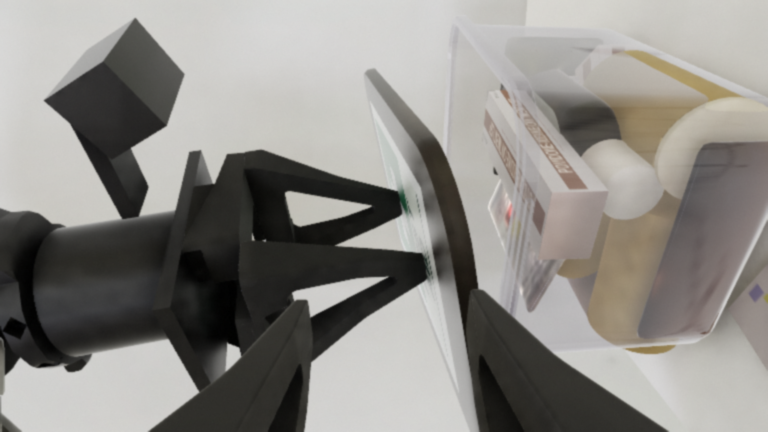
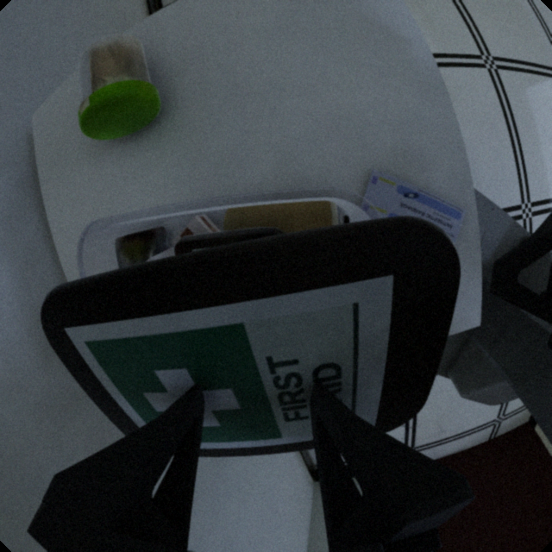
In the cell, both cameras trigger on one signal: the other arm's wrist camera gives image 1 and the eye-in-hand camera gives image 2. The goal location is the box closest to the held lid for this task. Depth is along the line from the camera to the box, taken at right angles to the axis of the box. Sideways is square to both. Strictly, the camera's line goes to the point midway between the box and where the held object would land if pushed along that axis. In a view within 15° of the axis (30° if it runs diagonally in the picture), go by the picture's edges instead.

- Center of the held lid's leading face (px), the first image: (421, 223)
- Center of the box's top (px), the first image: (464, 167)
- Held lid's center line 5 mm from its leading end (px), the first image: (411, 226)
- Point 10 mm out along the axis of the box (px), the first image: (445, 168)
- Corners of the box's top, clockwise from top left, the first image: (449, 7), (531, 103), (486, 399), (440, 191)
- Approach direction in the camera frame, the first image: [1.00, -0.02, -0.01]
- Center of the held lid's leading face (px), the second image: (246, 385)
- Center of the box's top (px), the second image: (207, 326)
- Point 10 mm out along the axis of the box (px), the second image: (199, 335)
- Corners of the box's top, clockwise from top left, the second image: (68, 226), (392, 184), (375, 414), (121, 392)
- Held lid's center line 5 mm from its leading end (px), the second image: (246, 394)
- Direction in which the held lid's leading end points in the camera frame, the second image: [-0.04, -0.45, 0.89]
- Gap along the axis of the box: 23.9 mm
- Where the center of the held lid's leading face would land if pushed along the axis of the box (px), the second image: (257, 356)
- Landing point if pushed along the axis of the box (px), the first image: (469, 222)
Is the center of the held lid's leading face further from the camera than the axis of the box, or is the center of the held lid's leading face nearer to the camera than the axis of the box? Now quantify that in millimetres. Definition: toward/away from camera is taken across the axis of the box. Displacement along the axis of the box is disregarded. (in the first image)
12.9 mm nearer
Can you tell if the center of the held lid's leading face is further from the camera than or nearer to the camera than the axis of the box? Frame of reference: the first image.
Nearer
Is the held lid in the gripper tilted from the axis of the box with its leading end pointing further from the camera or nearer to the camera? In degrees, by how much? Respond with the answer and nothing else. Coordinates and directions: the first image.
4° further
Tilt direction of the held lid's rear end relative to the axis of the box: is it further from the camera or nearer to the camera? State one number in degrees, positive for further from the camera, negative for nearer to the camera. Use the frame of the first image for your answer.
-4
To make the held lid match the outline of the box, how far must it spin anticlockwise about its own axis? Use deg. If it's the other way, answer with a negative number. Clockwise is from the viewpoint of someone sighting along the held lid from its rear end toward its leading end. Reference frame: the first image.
-5
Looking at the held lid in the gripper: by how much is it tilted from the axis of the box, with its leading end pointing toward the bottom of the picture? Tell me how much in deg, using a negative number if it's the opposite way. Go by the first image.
-13
